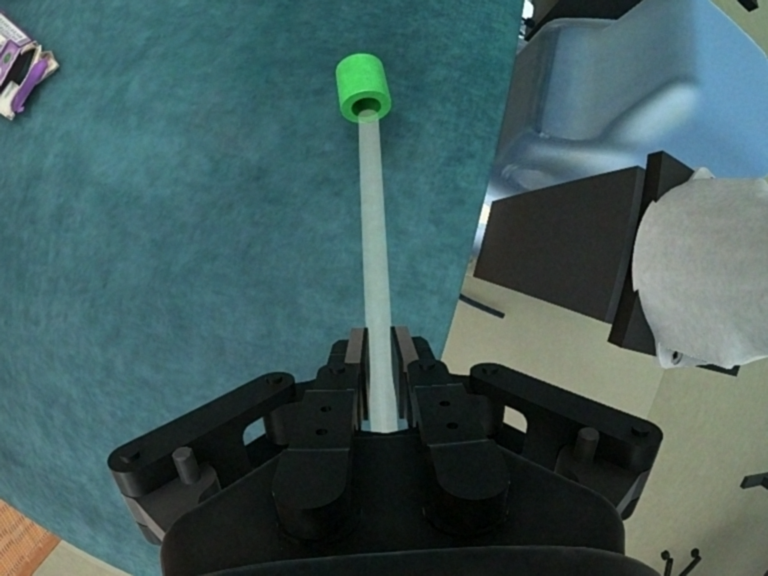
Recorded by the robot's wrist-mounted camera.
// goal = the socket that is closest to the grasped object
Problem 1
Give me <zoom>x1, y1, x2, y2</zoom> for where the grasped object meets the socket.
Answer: <zoom>320, 70, 430, 180</zoom>
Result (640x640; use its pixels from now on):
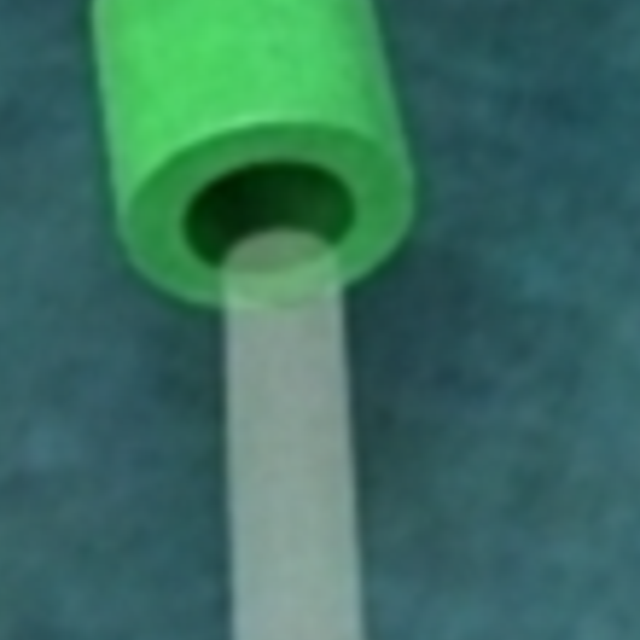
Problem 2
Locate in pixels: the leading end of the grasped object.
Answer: (281, 269)
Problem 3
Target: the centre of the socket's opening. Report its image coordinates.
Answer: (269, 218)
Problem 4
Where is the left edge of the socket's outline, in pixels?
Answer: (182, 234)
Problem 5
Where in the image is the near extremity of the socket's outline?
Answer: (258, 162)
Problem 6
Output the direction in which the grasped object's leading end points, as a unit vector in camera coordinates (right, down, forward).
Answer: [-0.05, -0.95, 0.29]
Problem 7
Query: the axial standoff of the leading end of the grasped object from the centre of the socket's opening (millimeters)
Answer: 3 mm
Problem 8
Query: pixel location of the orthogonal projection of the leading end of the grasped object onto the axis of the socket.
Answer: (273, 241)
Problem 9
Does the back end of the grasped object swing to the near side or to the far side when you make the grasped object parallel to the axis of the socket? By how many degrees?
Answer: far side, 4°
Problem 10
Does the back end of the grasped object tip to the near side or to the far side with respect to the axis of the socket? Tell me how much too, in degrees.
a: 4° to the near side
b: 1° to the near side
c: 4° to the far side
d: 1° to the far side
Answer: a
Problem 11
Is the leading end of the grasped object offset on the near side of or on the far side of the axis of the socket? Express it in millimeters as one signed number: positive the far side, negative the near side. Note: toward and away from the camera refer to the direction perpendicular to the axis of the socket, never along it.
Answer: 4
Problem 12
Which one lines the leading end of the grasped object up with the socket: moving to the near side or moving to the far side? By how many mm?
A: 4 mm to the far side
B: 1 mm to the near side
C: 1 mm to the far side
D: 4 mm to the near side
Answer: D
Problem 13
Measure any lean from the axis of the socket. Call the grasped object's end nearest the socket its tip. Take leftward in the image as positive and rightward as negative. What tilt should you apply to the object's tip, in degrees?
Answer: 5°
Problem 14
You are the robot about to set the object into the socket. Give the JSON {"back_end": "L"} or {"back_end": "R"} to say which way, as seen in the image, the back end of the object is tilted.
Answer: {"back_end": "L"}
